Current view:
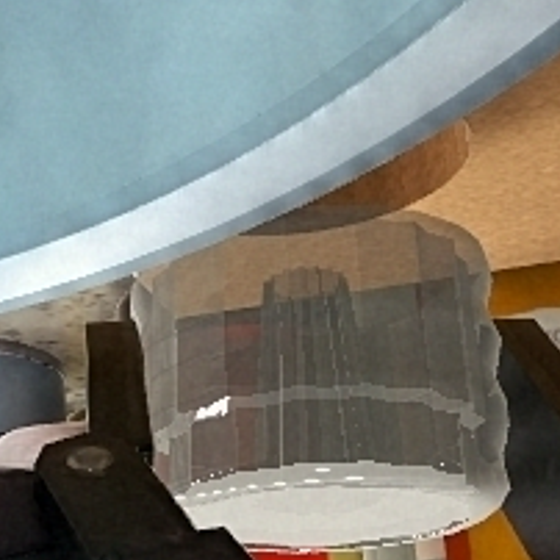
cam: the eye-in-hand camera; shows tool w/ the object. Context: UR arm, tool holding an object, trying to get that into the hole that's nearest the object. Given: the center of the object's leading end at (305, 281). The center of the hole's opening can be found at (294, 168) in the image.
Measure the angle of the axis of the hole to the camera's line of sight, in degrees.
64 degrees
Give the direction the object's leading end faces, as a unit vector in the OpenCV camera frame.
[0.00, -0.92, 0.40]
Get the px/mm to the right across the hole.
6.7
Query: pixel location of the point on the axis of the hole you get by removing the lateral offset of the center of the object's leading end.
(305, 287)
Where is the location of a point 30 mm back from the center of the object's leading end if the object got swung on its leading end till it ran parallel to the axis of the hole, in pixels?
(325, 487)
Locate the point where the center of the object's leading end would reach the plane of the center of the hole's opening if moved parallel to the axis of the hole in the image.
(293, 160)
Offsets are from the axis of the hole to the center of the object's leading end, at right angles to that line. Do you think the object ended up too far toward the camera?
Yes
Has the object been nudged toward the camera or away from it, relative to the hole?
Toward it
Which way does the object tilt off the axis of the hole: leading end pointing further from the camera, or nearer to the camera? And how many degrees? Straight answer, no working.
further, 2 degrees
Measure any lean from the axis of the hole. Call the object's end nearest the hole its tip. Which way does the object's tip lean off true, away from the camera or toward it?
Away
